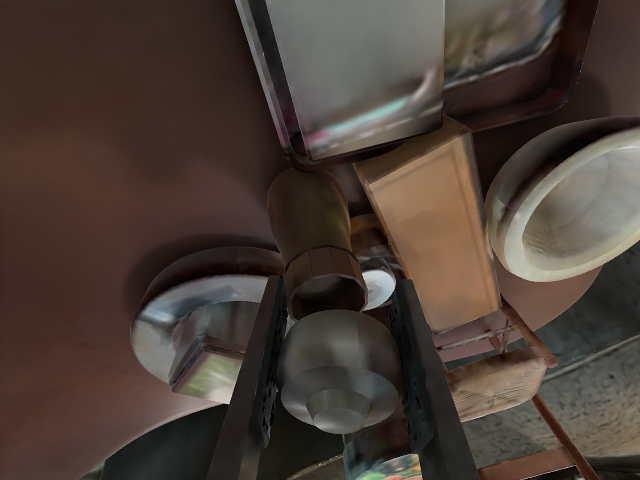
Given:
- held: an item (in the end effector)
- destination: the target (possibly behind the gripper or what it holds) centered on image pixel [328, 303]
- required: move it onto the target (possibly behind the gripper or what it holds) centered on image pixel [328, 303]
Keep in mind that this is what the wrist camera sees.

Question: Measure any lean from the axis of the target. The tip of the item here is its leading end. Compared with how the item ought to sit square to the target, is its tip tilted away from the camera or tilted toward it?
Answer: Away from the camera

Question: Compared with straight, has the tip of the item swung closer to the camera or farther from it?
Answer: farther

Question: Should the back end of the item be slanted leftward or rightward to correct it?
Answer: It should be slanted rightward.

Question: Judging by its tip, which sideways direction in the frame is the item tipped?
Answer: Right

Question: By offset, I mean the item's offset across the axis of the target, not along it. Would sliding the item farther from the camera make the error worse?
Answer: No

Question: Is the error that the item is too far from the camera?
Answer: No

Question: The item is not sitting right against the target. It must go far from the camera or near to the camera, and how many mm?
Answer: Far from the camera, by 3 mm.
